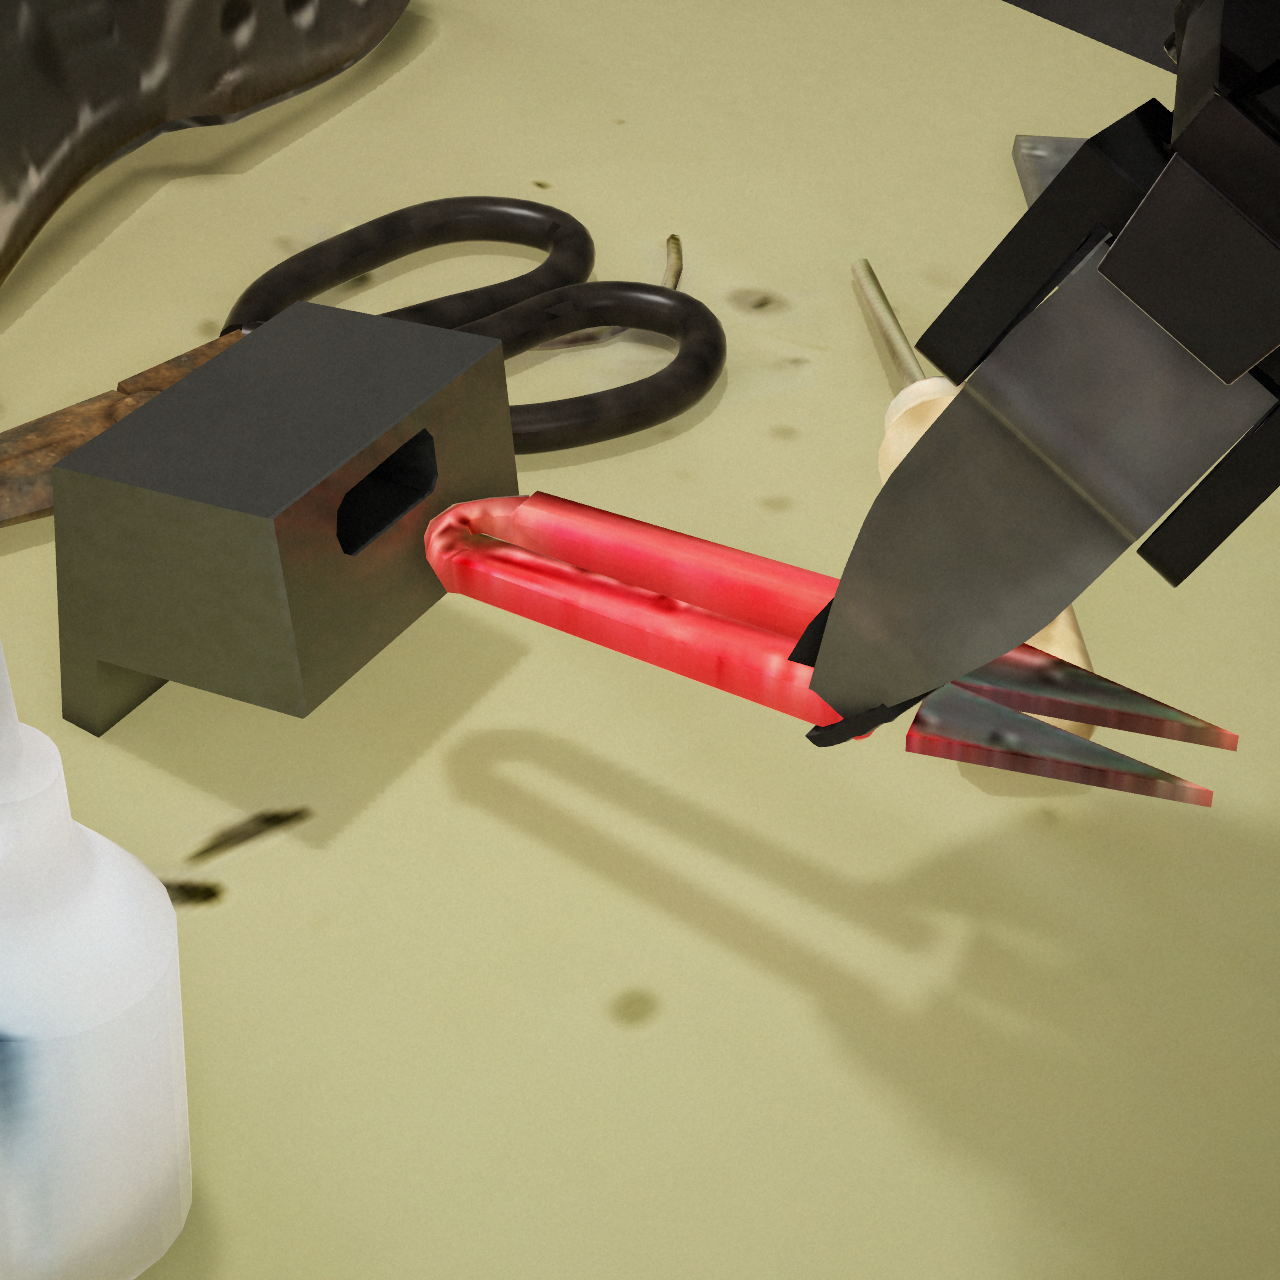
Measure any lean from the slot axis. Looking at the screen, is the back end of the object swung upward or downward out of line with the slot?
downward
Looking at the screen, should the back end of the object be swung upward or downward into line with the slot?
upward
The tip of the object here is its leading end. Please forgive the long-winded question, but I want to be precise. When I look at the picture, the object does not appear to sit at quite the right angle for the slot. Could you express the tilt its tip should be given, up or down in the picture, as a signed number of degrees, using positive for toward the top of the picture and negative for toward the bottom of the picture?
-4°
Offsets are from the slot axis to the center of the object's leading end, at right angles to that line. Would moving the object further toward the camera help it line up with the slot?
Yes
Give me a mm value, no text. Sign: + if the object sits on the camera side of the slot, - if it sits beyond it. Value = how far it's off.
-9.5
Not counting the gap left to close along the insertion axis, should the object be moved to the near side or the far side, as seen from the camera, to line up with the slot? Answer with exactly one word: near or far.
near
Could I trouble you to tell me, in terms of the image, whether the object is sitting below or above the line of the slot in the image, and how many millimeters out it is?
Below, 3.0 mm
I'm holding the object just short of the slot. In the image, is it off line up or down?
down
